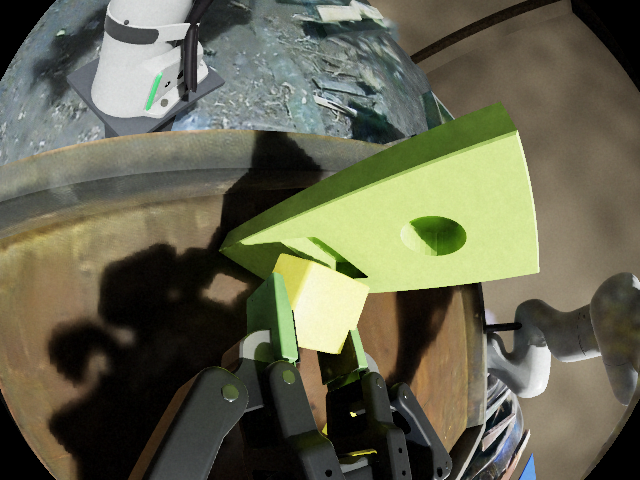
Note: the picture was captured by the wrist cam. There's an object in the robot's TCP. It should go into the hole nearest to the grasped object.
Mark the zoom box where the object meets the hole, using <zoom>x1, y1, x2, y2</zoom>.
<zoom>210, 190, 390, 370</zoom>
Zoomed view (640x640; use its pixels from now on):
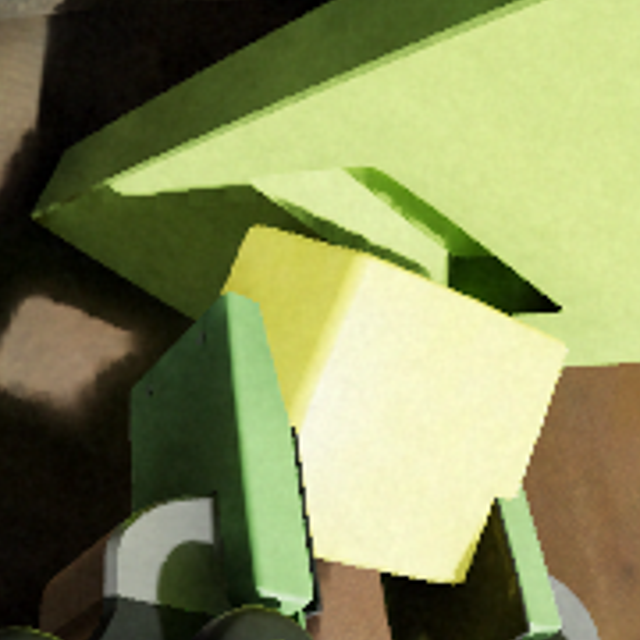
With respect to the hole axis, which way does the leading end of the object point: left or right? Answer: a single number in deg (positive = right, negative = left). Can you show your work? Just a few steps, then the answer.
Leading end at (414, 283)
30 mm back along its center line: (332, 513)
If it were straight, that would be at (338, 516)
The difference has a component of 5.9 px left
At about 8.62 px/mm, that's 5.9 / 8.62 = 0.7 mm
Its rear end leans asin(0.7 / 30) = 1° that way, so its leading end points right
Final answer: 1
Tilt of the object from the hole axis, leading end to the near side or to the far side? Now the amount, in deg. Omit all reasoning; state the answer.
17° to the near side
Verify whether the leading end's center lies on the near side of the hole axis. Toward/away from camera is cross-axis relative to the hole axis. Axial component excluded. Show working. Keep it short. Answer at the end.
Leading end at (414, 283), hole at (408, 249)
Gap along the axis ≈ 5.2 mm
Pushed straight in, it lands at (426, 247)
Its miss has a component of 7.2 px to the near side
Scale that way ≈ 3.41 px/mm
Offset = 7.2 / 3.41 = 2.1 mm
Final answer: yes
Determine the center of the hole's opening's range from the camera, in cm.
11.2 cm
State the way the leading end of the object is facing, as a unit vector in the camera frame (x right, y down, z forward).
[0.33, -0.92, 0.21]
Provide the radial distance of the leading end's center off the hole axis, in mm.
2.9
